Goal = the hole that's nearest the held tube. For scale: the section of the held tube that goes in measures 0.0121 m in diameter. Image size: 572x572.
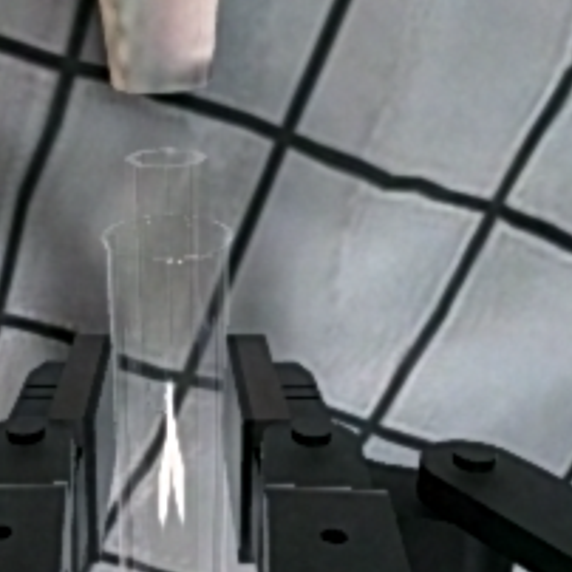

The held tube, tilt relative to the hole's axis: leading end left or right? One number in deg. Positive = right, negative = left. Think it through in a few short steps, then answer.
Leading end at (165, 157)
50 mm back along its center line: (170, 439)
If it were straight, that would be at (176, 435)
The difference has a component of 5.9 px left
At about 5.74 px/mm, that's 5.9 / 5.74 = 1.0 mm
Its rear end leans asin(1.0 / 50) = 1° that way, so its leading end points right
Answer: 1
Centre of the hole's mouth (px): (161, 84)
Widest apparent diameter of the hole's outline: 89 px
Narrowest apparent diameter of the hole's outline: 16 px
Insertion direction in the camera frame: [-0.05, -0.92, -0.38]
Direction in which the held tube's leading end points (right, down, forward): [-0.03, -0.93, -0.36]
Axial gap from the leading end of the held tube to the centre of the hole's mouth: 11.3 mm
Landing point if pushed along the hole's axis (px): (163, 84)
